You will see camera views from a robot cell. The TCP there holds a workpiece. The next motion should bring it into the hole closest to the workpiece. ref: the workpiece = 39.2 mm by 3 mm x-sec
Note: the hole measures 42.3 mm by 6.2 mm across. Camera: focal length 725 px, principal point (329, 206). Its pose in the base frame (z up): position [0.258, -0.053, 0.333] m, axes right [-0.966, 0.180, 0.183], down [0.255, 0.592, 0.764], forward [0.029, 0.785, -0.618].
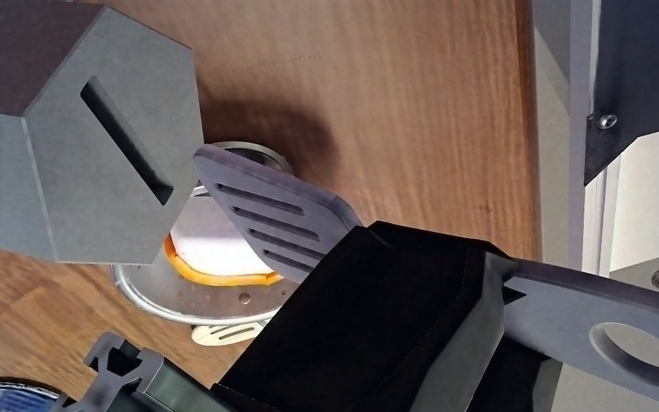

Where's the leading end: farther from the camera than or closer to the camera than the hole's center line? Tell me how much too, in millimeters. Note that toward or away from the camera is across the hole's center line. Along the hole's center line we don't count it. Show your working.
Leading end at (227, 209), hole at (131, 146)
Gap along the axis ≈ 33.7 mm
Pushed straight in, it lands at (103, 186)
Its miss has a component of 20.8 px closer to the camera
Scale that way ≈ 2.89 px/mm
Offset = 20.8 / 2.89 = 7.2 mm
Final answer: 7.2 mm closer
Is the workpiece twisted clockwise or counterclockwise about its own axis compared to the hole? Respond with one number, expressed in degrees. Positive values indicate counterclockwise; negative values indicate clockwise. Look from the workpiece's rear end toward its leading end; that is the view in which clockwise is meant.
-4
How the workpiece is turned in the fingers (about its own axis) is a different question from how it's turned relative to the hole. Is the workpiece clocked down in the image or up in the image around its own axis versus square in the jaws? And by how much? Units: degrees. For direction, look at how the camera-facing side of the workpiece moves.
6° up
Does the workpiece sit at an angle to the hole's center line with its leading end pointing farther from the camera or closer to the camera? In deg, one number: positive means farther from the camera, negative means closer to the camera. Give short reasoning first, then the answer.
If it were straight, the workpiece would be seen about 58° from end-on
It's seen about 41° from end-on
Its rear end leans 58 - 41 = 17° closer to the camera, so its leading end points farther from the camera
Final answer: 17
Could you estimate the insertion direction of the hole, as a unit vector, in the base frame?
[0.84, 0.06, -0.54]
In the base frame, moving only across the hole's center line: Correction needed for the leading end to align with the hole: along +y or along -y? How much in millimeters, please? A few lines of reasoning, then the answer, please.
Move down in the image ≈ -10.3 mm, along [0.42, 0.56, 0.72]
Move farther from the camera ≈ 7.2 mm, along [-0.35, 0.83, -0.44]
y: -10.3 × 0.56 + 7.2 × 0.83 = 0.2 mm
Final answer: 0.2 mm +y
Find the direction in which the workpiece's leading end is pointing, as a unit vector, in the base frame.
[0.67, 0.27, -0.70]
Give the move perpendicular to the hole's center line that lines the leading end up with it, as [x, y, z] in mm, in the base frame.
[-6.8, 0.2, -10.6]
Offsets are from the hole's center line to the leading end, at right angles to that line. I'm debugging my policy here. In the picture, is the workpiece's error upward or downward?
Downward
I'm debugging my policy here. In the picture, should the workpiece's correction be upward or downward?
Upward
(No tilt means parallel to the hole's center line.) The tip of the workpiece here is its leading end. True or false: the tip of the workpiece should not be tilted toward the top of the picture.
True
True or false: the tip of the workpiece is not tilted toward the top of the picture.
False
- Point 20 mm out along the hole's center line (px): (200, 156)
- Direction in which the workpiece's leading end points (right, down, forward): [-0.72, -0.20, 0.66]
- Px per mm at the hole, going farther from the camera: 2.8
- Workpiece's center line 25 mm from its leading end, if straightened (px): (334, 229)
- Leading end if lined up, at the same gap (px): (252, 165)
